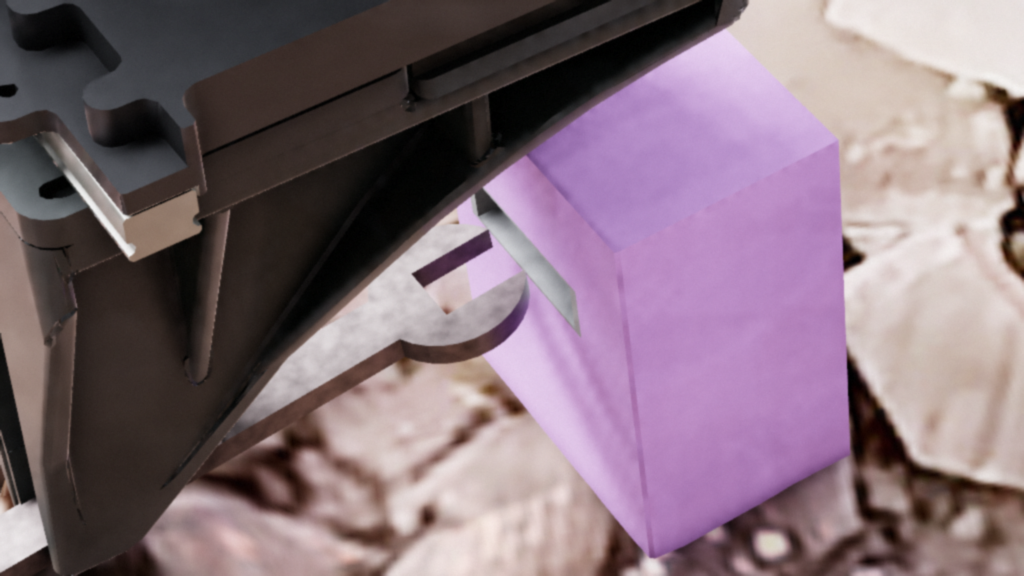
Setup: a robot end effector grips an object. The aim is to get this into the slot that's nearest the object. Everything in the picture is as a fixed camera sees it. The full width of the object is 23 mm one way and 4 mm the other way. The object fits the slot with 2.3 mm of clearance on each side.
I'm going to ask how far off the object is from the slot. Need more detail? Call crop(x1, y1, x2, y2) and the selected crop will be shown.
crop(200, 0, 750, 550)
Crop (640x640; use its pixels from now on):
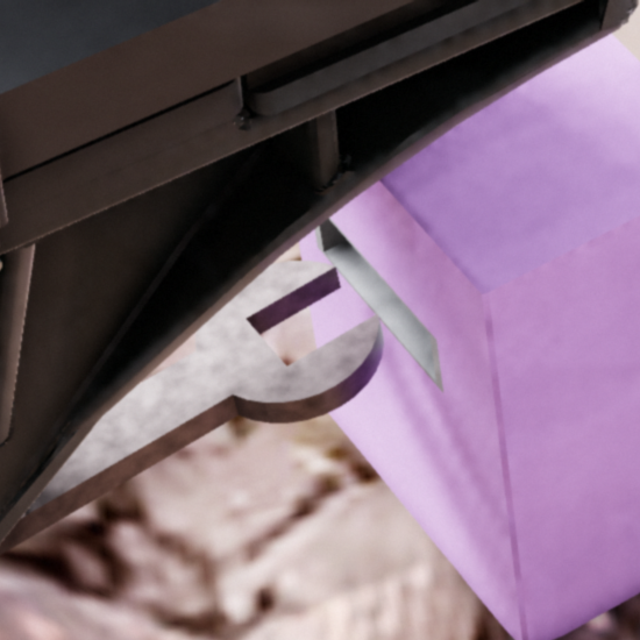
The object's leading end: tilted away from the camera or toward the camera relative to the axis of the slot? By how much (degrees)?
toward, 2°
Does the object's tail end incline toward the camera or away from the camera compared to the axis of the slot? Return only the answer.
away
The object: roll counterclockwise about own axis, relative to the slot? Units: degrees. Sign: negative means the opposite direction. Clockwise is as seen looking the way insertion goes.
0
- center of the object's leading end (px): (359, 300)
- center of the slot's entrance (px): (375, 292)
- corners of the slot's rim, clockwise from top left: (315, 204), (429, 334), (436, 382), (323, 252)
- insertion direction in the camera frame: [0.86, -0.43, 0.28]
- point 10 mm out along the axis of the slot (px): (306, 326)
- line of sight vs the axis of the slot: 73°
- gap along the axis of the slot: 2 mm
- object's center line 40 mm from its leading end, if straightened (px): (76, 442)
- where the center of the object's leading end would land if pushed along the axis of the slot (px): (375, 292)
